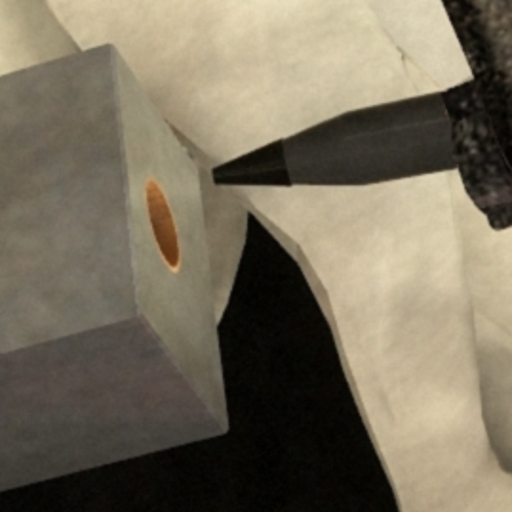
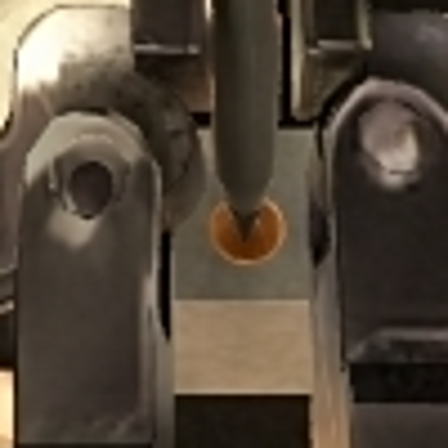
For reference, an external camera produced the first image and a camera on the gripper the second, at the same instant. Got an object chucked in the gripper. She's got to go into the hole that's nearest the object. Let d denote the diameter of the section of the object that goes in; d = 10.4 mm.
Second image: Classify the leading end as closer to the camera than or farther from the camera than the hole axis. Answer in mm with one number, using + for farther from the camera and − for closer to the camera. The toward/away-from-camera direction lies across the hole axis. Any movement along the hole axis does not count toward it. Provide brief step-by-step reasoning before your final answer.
The second image: leading end at (245, 236), hole at (247, 228)
The first image: leading end at (213, 176), hole at (162, 224)
Let g be the gap along the axis, d the offset away from the second image's camera, and s the offset to the right in the second image
s ≈ -0.3 mm
In the second image it looks -1.4 mm out along the axis: 0.47 g + 0.88 d = -1.4
In the first image it looks 8.1 mm out along the axis: 0.97 g + 0.2 d - 0.14 s = 8.1
Solving: g = 9.7 mm, d = -6.8 mm
Final answer: -6.8

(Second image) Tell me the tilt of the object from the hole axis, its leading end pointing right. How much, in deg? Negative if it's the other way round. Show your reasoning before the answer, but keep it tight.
Leading end at (245, 236)
30 mm back along its center line: (244, 114)
If it were straight, that would be at (245, 137)
The difference has a component of 0.7 px left
At about 6.63 px/mm, that's 0.7 / 6.63 = 0.1 mm
Its tail end leans asin(0.1 / 30) = 0° that way
Final answer: 0

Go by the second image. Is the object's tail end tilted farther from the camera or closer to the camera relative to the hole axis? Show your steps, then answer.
If it were straight, the object would be seen about 28° from end-on
It's seen about 36° from end-on
Its tail end leans 36 - 28 = 8° farther from the camera, so its leading end points closer to the camera
Final answer: farther
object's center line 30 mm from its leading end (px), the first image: (438, 132)
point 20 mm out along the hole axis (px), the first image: (303, 184)
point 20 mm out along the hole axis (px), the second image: (247, 167)
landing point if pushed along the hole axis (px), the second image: (245, 264)
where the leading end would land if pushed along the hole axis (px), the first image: (144, 196)

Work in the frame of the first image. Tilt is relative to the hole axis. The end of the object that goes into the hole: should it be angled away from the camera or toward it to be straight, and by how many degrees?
Away from the camera, 7°

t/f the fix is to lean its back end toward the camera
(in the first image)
true
